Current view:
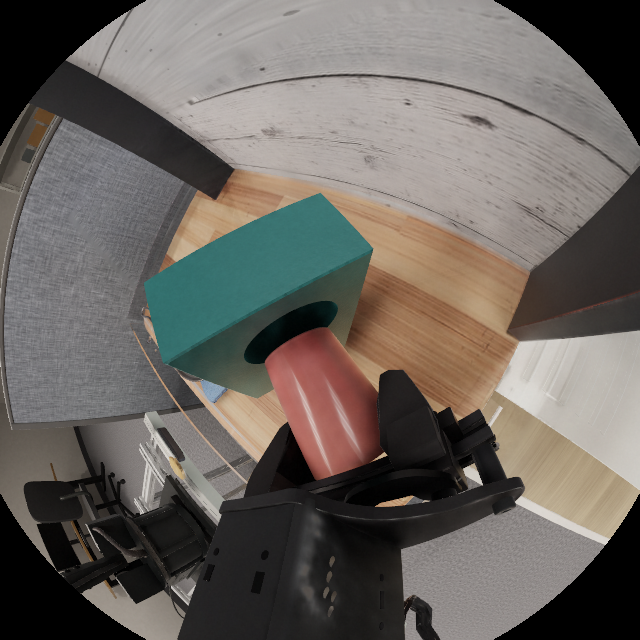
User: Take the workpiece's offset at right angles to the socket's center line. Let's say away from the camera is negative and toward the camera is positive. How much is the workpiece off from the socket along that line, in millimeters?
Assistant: -10.3 mm
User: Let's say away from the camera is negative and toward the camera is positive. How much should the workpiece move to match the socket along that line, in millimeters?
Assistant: +10.3 mm
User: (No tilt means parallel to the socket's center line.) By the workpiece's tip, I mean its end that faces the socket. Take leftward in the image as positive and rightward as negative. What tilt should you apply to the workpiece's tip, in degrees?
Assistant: 2°
